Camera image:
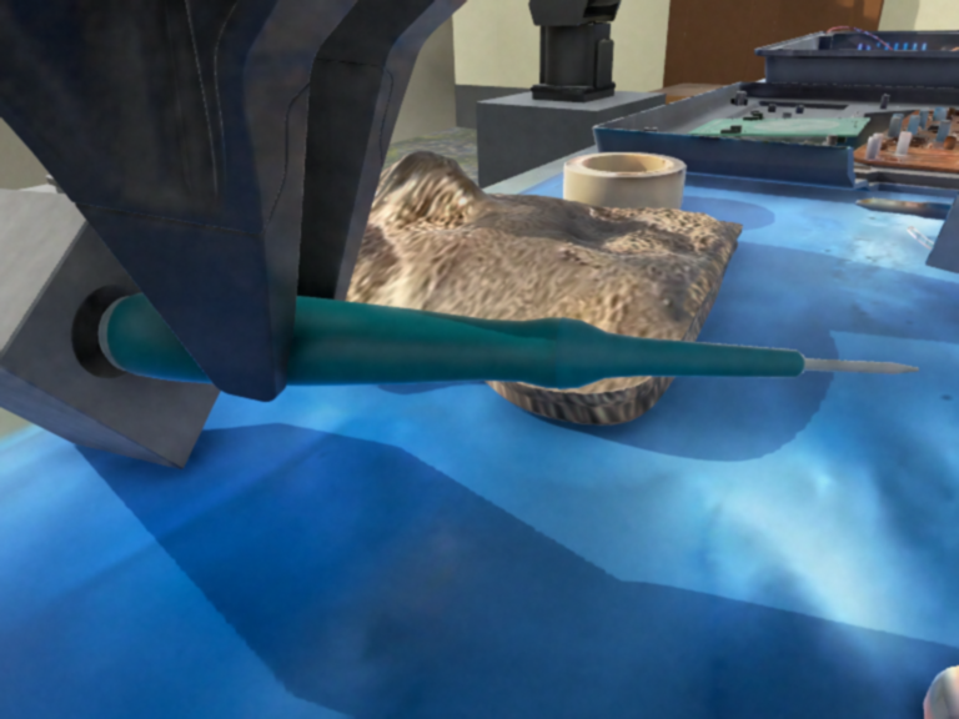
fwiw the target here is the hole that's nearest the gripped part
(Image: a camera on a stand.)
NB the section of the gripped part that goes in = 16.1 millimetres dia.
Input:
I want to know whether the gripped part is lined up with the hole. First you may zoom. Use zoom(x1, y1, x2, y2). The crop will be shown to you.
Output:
zoom(0, 150, 400, 550)
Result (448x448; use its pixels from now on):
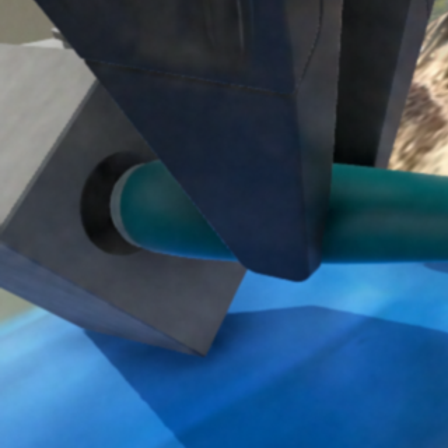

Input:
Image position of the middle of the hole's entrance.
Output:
[127, 203]

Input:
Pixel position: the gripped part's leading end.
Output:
[135, 205]

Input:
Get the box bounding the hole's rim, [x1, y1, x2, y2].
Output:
[79, 150, 169, 255]

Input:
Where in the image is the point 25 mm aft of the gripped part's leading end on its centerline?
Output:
[269, 211]

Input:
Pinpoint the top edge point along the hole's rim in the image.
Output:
[137, 151]

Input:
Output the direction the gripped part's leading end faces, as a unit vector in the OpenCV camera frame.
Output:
[-0.97, -0.05, 0.25]

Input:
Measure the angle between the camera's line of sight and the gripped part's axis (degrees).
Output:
48

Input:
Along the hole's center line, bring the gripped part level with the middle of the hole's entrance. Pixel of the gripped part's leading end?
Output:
[126, 203]

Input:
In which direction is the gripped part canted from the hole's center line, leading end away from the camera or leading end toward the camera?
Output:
Toward

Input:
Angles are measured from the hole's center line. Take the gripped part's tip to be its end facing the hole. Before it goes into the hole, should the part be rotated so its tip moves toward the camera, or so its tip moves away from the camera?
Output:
It should be rotated so its tip moves away from the camera.

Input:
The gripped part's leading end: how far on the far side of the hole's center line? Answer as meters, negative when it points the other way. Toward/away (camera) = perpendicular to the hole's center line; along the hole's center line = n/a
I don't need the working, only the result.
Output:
0.000

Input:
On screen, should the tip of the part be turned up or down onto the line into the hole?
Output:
up

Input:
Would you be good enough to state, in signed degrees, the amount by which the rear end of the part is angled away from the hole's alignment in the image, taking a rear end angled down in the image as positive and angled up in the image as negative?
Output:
-6°
